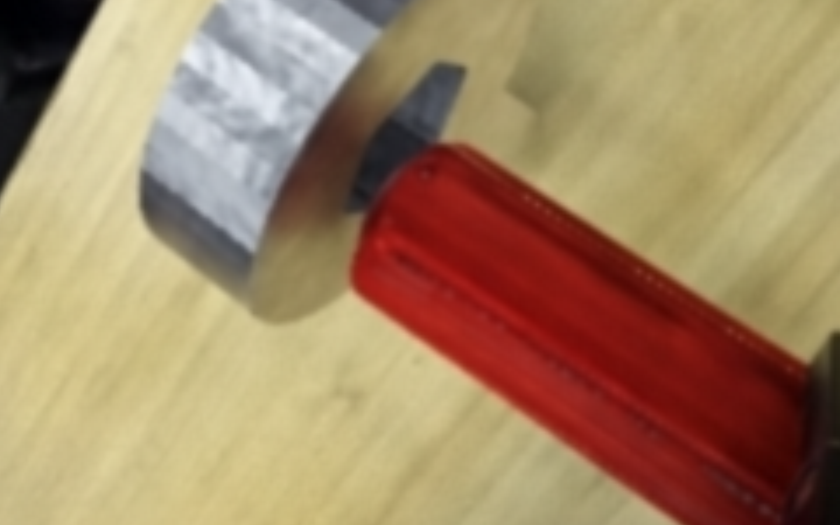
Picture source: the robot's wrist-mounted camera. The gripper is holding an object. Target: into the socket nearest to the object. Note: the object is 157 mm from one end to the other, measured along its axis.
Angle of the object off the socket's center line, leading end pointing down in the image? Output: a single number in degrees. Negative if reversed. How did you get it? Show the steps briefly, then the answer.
Leading end at [382, 197]
50 mm back along its center line: [671, 393]
If it were straight, that would be at [665, 402]
The difference has a component of 9.6 px up in the image
At about 7.28 px/mm, that's 9.6 / 7.28 = 1.3 mm
Its rear end leans asin(1.3 / 50) = 1° that way, so its leading end points down in the image
Answer: 1

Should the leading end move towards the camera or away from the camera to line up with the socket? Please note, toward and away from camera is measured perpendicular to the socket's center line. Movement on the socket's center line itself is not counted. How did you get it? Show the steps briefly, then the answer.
Leading end at [382, 197], socket at [407, 139]
Gap along the axis ≈ 2.9 mm
Pushed straight in, it lands at [366, 186]
Its miss has a component of 5.7 px towards the camera
Scale that way ≈ 1.98 px/mm
Offset = 5.7 / 1.98 = 2.9 mm
Answer: away

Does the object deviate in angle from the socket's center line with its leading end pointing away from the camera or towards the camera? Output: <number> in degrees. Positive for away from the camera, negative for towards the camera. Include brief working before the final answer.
If it were straight, the object would be seen about 73° from end-on
It's seen about 75° from end-on
Its rear end leans 75 - 73 = 2° away from the camera, so its leading end points towards the camera
Answer: -2
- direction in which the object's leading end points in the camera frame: [-0.81, -0.52, 0.28]
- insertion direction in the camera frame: [-0.78, -0.54, 0.31]
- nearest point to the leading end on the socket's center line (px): [422, 150]
